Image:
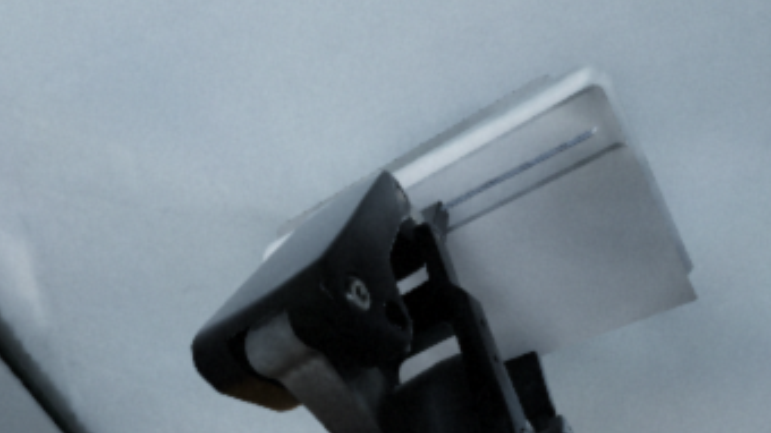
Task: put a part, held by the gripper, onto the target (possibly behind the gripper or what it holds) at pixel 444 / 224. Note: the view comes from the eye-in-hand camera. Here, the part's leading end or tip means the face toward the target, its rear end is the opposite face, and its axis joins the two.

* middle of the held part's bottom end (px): (462, 254)
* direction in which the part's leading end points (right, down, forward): [0.11, -0.38, 0.92]
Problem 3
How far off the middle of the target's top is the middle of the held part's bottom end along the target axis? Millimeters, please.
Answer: Can't tell exactly from this far: roughly 29 to 52 mm. A closer look would settle it.
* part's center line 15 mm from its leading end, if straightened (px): (462, 272)
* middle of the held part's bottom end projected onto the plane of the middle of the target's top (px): (461, 222)
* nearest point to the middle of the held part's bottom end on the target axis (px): (441, 256)
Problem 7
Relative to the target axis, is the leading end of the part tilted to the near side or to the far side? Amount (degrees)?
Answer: near side, 3°
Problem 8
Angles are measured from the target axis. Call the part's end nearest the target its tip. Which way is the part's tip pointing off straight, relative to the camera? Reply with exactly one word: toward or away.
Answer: toward
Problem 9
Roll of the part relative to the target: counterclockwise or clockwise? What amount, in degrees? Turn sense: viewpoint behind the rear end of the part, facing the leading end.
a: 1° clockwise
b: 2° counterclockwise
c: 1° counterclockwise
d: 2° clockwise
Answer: b
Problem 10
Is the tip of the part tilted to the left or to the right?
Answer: The tip is tilted to the right.
